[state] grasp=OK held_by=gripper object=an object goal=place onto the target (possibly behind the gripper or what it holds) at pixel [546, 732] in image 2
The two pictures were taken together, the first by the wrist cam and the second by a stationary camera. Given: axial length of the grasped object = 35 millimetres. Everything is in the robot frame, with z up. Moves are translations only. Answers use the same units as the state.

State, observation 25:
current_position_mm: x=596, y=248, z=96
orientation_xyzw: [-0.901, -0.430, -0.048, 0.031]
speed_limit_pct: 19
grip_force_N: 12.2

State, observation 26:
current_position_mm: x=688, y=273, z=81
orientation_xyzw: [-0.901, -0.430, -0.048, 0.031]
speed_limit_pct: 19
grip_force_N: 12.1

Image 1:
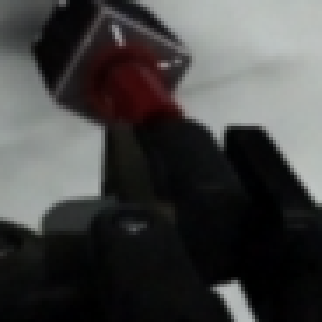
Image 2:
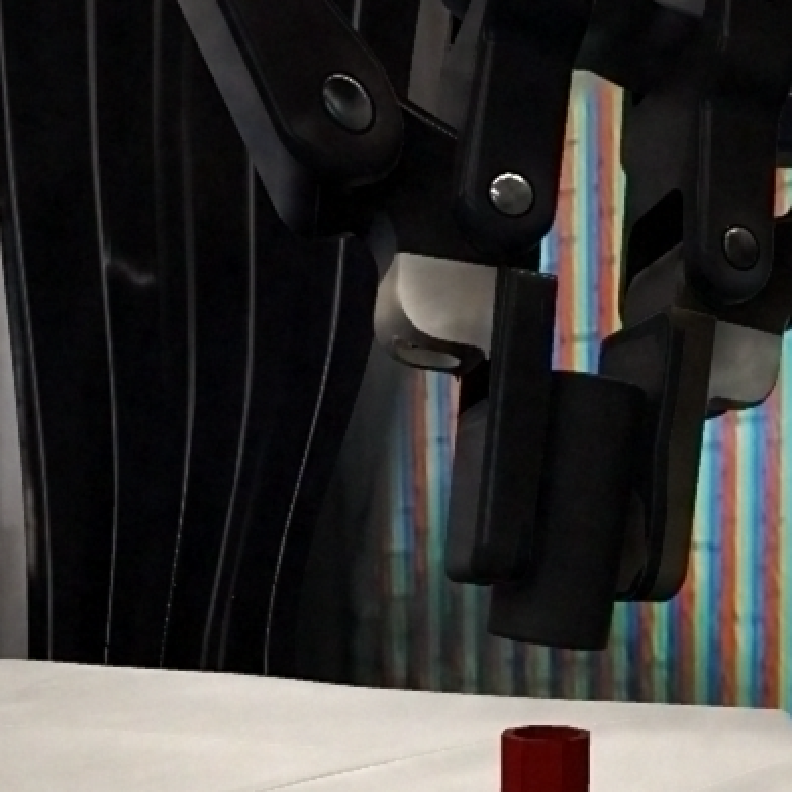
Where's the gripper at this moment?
x=688, y=273, z=81
